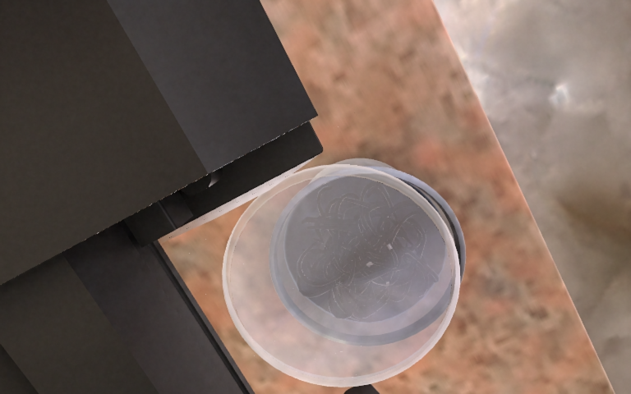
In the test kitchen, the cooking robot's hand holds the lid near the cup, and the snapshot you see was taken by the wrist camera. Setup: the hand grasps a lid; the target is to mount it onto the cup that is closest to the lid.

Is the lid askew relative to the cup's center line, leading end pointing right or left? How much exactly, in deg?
1° left
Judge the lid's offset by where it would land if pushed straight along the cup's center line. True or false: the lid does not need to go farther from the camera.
False
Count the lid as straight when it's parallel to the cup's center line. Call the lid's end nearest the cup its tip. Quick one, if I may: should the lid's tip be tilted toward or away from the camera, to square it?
Toward
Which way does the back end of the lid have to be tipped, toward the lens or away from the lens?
Away from the lens
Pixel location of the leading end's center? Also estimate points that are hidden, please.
(339, 277)
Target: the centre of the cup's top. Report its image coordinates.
(365, 263)
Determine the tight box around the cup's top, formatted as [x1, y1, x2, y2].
[267, 167, 465, 347]
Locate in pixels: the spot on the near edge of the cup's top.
(358, 166)
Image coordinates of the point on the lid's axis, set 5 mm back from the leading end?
(339, 283)
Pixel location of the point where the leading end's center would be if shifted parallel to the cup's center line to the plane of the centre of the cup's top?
(339, 257)
